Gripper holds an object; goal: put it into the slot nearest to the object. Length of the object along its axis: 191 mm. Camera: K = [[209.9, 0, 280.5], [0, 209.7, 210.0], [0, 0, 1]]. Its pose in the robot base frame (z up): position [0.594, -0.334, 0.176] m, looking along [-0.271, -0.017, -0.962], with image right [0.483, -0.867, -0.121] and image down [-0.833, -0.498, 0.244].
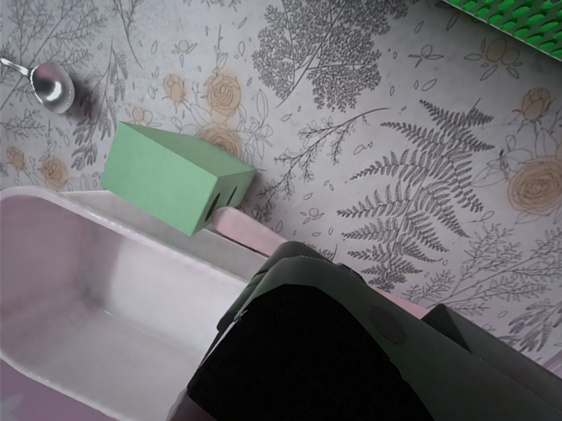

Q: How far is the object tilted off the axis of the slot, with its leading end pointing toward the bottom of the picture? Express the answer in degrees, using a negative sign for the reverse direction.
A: 2
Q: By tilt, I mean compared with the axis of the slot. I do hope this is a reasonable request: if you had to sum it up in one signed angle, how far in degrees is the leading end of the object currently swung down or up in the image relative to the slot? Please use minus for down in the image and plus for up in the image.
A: -2°
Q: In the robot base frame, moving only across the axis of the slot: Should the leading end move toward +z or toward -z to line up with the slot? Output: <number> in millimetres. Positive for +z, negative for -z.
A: -1
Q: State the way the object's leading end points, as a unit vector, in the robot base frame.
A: [-0.02, 1.00, 0.06]
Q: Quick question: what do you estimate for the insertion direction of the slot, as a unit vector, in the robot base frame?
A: [0.00, 1.00, 0.00]
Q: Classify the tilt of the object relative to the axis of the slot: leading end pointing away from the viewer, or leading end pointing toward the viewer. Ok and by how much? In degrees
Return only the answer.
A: toward, 3°
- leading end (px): (211, 212)
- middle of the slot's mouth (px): (212, 207)
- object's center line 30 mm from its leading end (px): (262, 238)
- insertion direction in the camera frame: [-0.87, -0.50, -0.02]
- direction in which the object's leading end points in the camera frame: [-0.88, -0.47, -0.07]
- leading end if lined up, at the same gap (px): (214, 208)
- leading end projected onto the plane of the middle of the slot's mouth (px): (210, 211)
